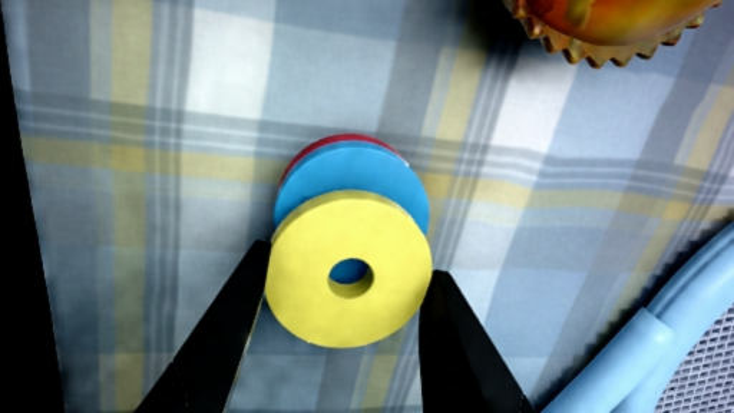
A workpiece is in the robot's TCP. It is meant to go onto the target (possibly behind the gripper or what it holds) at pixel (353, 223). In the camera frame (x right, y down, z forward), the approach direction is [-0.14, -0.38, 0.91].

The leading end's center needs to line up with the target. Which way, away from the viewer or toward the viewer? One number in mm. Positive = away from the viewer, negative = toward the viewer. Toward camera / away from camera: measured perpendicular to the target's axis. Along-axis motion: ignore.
-9.3
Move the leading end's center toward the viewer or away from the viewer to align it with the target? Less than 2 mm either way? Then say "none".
toward
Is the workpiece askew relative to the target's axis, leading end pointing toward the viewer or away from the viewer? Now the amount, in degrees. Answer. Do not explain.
away, 2 degrees
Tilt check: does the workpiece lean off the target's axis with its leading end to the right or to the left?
left
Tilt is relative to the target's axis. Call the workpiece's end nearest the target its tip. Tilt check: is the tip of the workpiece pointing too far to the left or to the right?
left
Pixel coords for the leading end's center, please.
(347, 264)
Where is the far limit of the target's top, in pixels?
(366, 288)
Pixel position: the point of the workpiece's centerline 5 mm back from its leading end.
(349, 273)
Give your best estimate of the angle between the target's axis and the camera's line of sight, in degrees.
26 degrees
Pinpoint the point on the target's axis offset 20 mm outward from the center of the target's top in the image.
(362, 259)
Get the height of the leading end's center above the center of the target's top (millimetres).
5.4 mm
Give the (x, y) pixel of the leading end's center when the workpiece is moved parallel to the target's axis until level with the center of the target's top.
(345, 255)
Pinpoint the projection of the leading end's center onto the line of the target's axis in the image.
(355, 232)
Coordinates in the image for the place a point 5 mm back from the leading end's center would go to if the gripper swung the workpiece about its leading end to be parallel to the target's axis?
(349, 274)
